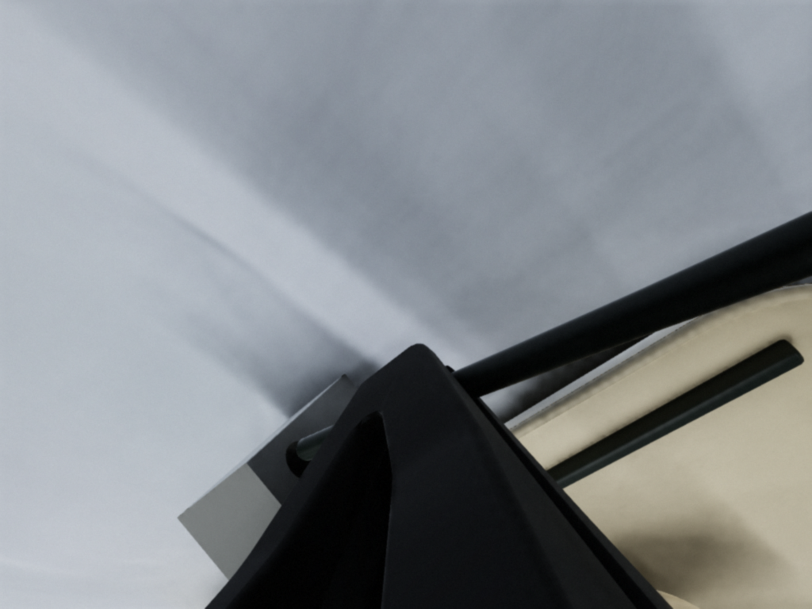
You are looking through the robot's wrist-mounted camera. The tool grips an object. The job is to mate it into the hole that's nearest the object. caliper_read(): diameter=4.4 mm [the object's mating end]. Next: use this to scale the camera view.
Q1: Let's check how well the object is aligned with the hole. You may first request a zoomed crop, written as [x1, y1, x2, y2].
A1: [240, 410, 340, 510]
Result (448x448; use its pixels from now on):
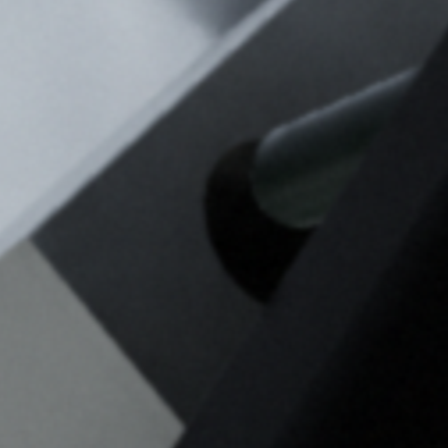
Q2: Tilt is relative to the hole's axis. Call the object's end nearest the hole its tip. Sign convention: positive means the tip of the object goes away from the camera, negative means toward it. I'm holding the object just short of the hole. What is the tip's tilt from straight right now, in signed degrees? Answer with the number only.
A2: 12
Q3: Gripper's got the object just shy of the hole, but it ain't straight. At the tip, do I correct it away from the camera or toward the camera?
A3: Toward
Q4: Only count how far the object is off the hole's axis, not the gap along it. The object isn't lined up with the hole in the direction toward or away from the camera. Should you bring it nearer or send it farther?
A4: Farther
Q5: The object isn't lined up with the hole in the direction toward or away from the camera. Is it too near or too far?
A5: Too near
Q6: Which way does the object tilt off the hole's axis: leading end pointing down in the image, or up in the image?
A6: up
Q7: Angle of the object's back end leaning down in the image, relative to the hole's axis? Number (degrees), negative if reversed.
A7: 9
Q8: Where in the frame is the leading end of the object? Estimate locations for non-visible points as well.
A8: [284, 180]
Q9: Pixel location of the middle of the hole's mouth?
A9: [281, 224]
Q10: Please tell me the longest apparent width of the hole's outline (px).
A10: 184 px
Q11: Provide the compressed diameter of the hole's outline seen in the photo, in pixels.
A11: 137 px
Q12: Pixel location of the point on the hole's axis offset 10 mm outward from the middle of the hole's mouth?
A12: [417, 124]
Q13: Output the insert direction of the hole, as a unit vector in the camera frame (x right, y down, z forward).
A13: [-0.70, 0.58, 0.42]
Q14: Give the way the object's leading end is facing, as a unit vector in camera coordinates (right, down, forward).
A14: [-0.68, 0.41, 0.60]
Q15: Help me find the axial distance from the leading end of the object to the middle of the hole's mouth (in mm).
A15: 4.9 mm
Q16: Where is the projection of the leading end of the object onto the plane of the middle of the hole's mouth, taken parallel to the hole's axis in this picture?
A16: [218, 230]
